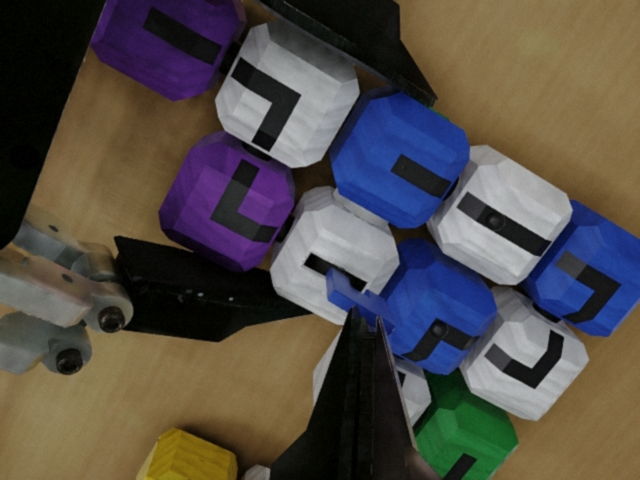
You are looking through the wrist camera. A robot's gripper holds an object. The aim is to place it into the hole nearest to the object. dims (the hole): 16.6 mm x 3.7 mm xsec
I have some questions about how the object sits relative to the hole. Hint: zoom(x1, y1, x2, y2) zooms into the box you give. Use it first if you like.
zoom(250, 190, 410, 350)
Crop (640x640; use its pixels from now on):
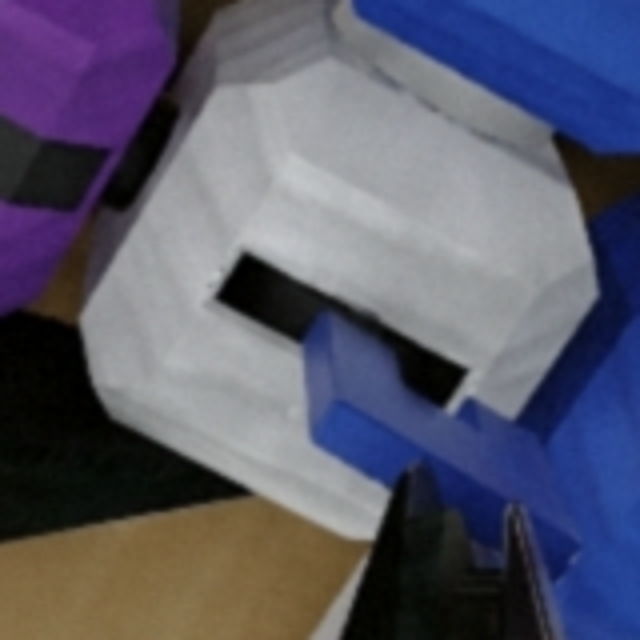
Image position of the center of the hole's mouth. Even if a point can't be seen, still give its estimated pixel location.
[342, 337]
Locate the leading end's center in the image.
[416, 379]
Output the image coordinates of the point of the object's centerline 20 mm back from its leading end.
[443, 480]
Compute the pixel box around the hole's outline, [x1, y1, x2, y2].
[213, 252, 470, 420]
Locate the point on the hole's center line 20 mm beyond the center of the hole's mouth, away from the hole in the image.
[361, 482]
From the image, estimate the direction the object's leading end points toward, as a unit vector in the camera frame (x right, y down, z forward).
[-0.01, -0.20, 0.98]
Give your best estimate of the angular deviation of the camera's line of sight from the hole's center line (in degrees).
23.8°
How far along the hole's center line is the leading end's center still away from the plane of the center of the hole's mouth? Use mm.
1.1 mm
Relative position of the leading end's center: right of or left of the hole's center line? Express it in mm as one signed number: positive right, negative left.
4.2
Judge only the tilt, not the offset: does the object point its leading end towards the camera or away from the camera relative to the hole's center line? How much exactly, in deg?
Away, 8.4°
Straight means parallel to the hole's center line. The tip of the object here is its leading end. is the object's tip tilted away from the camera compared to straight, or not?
yes
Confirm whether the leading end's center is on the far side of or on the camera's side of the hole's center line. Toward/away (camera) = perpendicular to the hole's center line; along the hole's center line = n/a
Far side
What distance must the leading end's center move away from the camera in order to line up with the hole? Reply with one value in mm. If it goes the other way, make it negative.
-3.2
